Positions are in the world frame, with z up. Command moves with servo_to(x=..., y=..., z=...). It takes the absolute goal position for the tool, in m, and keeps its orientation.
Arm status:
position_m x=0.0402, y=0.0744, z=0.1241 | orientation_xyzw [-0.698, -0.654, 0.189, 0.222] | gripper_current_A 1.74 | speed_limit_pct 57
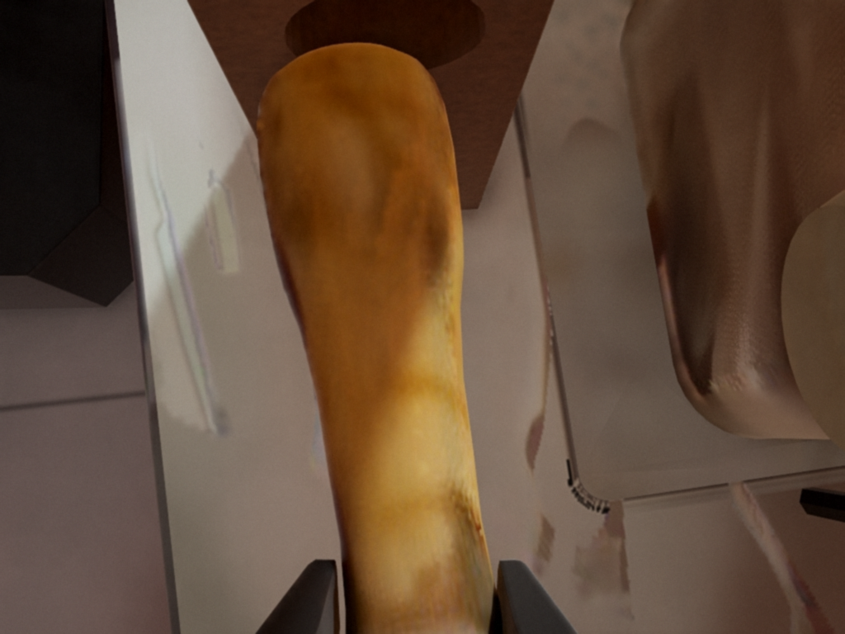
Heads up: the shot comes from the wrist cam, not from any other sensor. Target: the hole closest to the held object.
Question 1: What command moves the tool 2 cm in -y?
servo_to(x=0.0402, y=0.0544, z=0.1241)
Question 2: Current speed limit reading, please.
57%
